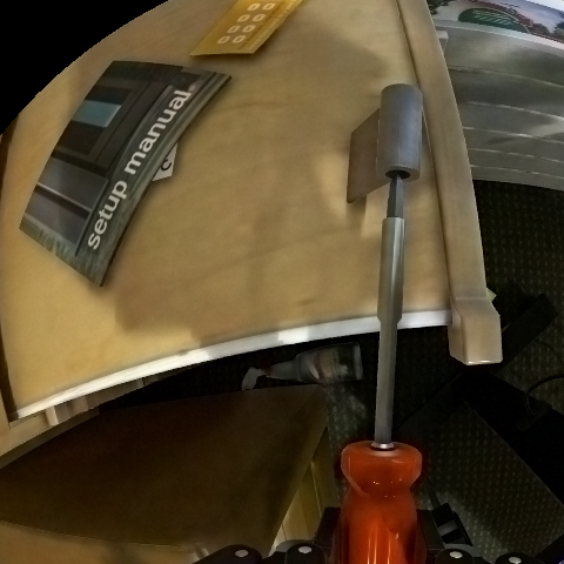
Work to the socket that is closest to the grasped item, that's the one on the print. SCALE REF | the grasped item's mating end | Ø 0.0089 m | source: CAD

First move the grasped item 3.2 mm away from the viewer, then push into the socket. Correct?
Not yet. Tilt the grasped item's tail end 8.3° away from the viewer, pivoting on its leading end. Then make that move, and guide it straight in.

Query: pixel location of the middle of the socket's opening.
(397, 174)

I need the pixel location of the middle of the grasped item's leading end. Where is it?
(396, 175)

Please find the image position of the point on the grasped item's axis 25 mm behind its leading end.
(393, 229)

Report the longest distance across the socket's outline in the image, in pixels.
25

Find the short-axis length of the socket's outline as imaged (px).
9

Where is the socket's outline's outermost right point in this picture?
(410, 175)

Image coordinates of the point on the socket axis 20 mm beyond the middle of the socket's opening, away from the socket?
(395, 218)

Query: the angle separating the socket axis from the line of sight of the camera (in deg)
65.4

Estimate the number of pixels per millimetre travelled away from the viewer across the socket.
1.0

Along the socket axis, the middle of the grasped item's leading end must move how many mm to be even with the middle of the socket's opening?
1.8 mm

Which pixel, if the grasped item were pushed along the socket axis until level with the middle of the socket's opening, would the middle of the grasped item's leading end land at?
(397, 171)

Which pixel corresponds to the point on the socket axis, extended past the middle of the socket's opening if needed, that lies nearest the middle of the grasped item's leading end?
(397, 178)
